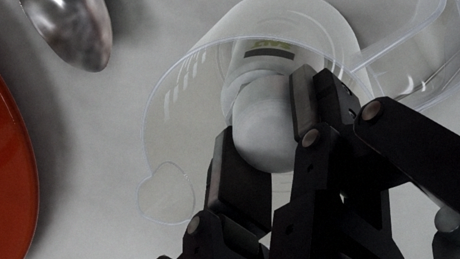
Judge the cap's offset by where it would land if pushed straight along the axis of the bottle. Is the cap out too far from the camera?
No

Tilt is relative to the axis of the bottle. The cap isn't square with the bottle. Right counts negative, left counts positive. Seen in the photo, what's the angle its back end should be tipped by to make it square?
3°

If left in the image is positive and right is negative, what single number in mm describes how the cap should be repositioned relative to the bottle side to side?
+5.6 mm
